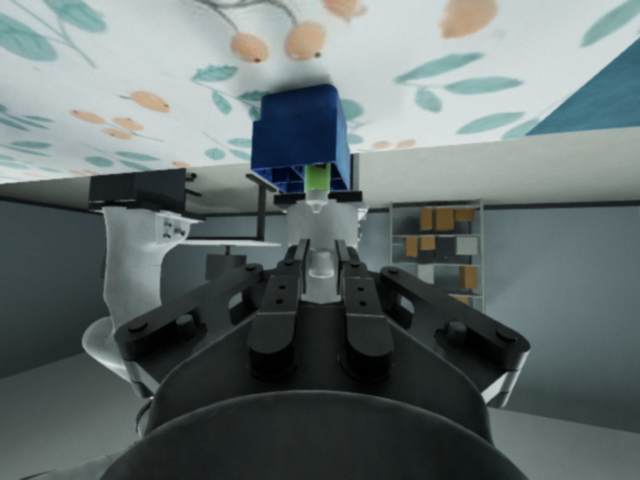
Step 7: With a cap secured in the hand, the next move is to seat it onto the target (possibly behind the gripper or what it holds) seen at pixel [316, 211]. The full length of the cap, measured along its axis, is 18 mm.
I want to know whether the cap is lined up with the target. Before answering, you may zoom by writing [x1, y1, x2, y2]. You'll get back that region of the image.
[280, 190, 380, 290]
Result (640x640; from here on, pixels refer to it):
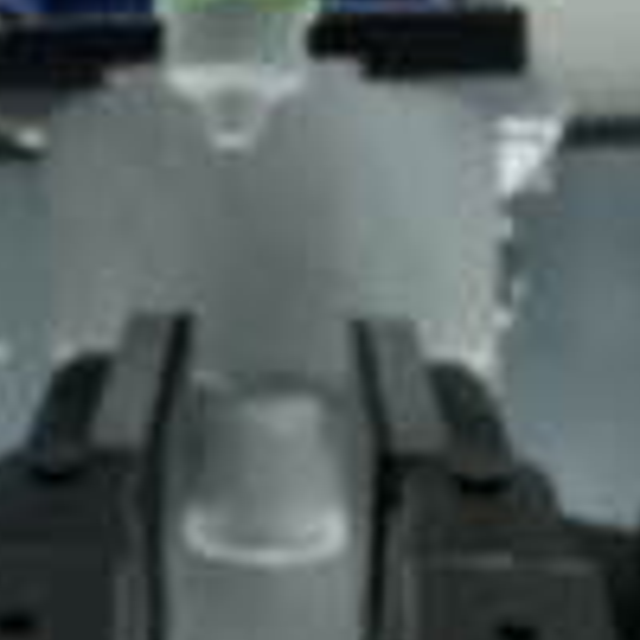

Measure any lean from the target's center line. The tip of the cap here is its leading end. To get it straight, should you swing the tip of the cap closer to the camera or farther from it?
farther

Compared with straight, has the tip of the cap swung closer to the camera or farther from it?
closer

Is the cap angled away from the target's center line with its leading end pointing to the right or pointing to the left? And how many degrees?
0°

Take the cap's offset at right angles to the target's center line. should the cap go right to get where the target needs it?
no

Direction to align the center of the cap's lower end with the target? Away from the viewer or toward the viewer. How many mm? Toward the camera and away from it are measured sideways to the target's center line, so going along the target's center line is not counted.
Can't tell exactly from this view: somewhere between 12 mm toward and 3 mm away. A closer look or another angle would help.
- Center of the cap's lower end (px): (268, 380)
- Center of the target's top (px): (233, 140)
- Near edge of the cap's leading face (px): (269, 391)
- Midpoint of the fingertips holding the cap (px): (269, 422)
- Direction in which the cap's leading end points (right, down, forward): [0.02, -1.00, -0.09]
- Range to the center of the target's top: 15.6 cm
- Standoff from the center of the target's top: 26 mm
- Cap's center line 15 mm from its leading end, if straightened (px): (265, 515)
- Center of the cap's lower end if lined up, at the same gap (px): (226, 377)
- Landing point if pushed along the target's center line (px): (274, 153)
